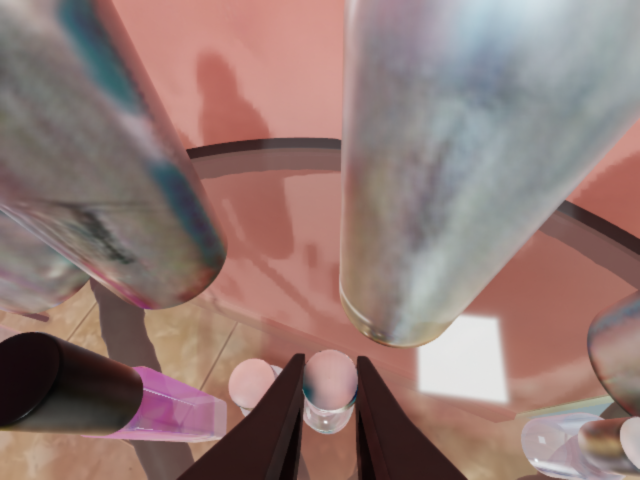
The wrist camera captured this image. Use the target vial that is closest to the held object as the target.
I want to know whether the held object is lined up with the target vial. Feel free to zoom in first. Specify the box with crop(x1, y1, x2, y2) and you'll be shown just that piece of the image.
crop(280, 340, 380, 440)
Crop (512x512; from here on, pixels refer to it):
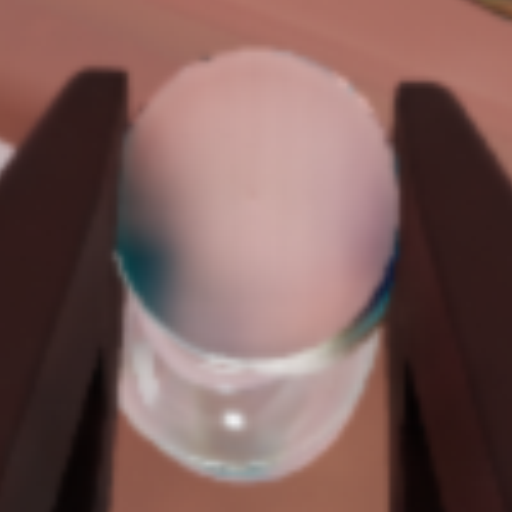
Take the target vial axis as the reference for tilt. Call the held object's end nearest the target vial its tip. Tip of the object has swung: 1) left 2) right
2
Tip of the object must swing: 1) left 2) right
1
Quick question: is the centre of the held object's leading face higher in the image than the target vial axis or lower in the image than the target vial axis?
higher
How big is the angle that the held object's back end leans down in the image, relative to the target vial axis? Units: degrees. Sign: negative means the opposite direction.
3
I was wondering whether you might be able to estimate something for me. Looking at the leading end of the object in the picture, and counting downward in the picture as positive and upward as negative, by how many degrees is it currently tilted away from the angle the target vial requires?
-3°
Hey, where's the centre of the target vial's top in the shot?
[227, 275]
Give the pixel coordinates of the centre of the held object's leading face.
[282, 237]
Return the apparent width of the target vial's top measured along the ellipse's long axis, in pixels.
188 px
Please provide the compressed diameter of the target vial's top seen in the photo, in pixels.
170 px
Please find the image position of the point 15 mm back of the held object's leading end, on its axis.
[263, 213]
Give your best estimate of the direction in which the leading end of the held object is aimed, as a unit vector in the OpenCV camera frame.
[0.11, 0.46, 0.88]
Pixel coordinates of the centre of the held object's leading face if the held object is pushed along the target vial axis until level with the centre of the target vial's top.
[283, 258]
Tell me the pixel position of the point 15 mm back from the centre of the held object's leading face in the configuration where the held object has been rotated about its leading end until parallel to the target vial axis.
[281, 199]
